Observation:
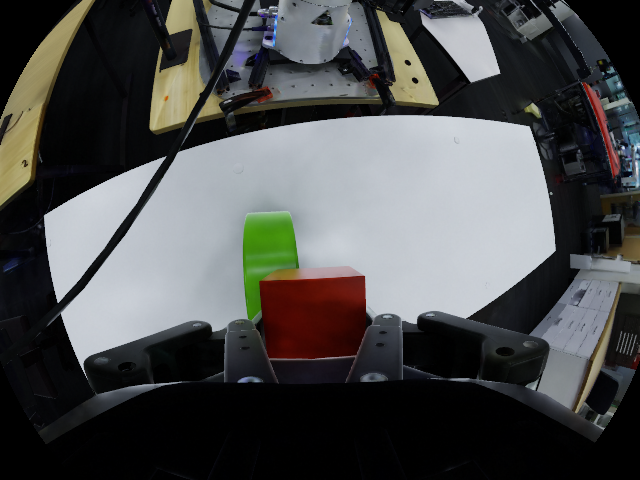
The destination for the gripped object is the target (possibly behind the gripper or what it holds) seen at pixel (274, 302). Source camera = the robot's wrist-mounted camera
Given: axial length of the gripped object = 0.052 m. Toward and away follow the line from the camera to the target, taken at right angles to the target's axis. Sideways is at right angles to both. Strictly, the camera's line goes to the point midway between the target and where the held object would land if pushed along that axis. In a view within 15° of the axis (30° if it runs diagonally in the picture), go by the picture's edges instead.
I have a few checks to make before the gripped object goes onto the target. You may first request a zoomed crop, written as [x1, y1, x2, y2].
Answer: [230, 200, 430, 400]
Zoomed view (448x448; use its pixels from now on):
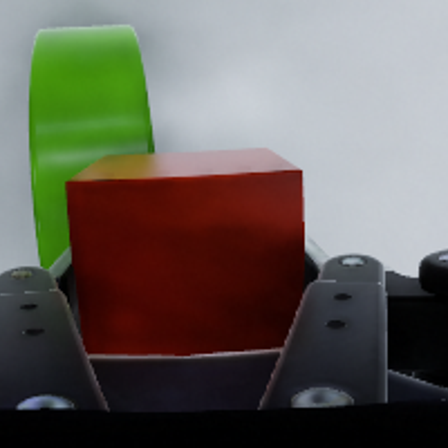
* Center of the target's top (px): (98, 229)
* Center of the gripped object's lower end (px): (189, 232)
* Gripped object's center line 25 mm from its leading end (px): (189, 254)
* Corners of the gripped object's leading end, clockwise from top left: (103, 155), (267, 147), (272, 301), (115, 308)
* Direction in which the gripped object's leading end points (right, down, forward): [-0.02, 0.02, 1.00]
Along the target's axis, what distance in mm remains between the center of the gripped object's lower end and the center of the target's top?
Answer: Can't tell exactly from nearly end-on: probably 4 to 22 mm. A look from the side would help.
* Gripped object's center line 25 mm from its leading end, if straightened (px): (207, 255)
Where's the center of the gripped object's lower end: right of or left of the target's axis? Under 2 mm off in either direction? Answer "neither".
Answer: Right
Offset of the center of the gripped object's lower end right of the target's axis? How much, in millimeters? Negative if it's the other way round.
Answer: 26
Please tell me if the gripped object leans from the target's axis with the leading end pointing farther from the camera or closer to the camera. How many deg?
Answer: 4 deg farther
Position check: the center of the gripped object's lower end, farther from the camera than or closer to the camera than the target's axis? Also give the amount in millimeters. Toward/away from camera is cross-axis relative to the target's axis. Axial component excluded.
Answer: 10 mm farther
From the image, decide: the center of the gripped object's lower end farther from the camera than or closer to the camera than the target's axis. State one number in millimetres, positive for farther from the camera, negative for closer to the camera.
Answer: 10
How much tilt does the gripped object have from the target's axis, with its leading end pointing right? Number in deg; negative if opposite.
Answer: 10
